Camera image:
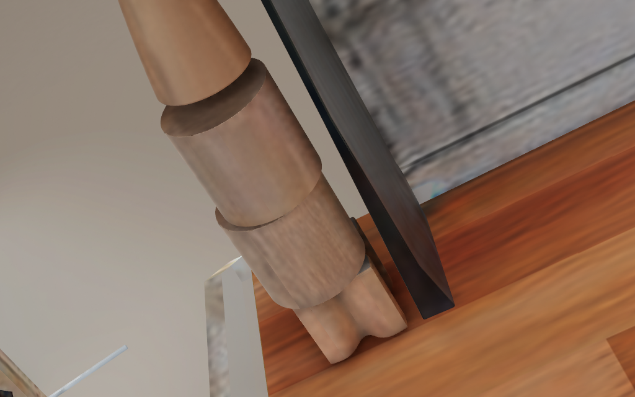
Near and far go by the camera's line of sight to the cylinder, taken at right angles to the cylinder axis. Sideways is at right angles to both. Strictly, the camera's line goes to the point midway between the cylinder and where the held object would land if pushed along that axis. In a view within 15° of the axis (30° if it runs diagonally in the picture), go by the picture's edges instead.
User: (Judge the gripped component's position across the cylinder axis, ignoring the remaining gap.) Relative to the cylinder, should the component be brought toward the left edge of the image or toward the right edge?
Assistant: It should be brought toward the left edge.
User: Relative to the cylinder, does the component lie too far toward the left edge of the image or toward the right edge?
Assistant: It lies too far toward the right edge.
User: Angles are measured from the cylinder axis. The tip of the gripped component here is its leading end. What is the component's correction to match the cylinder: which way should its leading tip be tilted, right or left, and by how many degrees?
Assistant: Right, 3.9 degrees
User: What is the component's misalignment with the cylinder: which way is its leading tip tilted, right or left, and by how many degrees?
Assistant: Left, 3.9 degrees
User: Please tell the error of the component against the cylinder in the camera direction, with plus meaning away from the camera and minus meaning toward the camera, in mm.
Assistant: -2.3 mm
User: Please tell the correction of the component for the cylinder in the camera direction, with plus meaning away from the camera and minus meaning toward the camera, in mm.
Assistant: +2.3 mm
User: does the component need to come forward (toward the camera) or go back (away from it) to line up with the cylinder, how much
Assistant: back, 2.3 mm
